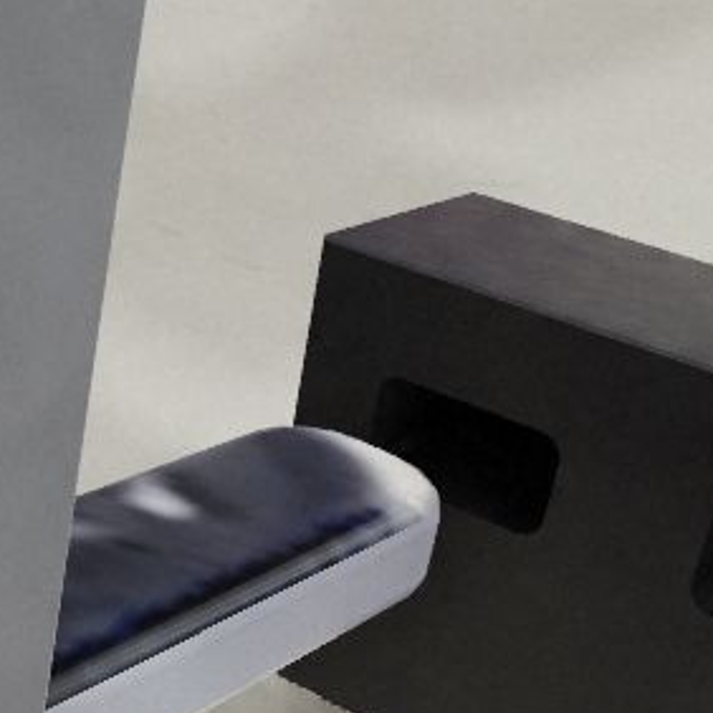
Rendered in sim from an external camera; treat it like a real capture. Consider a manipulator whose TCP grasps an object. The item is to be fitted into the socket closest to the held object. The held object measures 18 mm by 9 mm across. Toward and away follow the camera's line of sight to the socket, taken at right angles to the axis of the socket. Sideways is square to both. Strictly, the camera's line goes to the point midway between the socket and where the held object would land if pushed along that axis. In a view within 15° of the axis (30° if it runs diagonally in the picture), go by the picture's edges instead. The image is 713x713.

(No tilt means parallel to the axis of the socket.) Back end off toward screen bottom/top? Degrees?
Toward screen top, 2.0°
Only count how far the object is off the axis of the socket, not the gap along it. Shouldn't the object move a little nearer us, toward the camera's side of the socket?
No
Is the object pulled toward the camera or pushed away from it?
pulled
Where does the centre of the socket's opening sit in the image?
(458, 455)
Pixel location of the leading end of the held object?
(374, 491)
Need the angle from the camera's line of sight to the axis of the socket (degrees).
33.4 deg
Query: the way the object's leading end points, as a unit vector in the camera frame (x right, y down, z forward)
[0.63, -0.28, 0.73]
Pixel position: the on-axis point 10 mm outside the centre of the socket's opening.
(403, 484)
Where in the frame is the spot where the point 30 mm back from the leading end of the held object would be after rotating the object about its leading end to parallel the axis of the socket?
(142, 615)
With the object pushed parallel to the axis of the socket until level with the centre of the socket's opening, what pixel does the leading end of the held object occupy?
(480, 435)
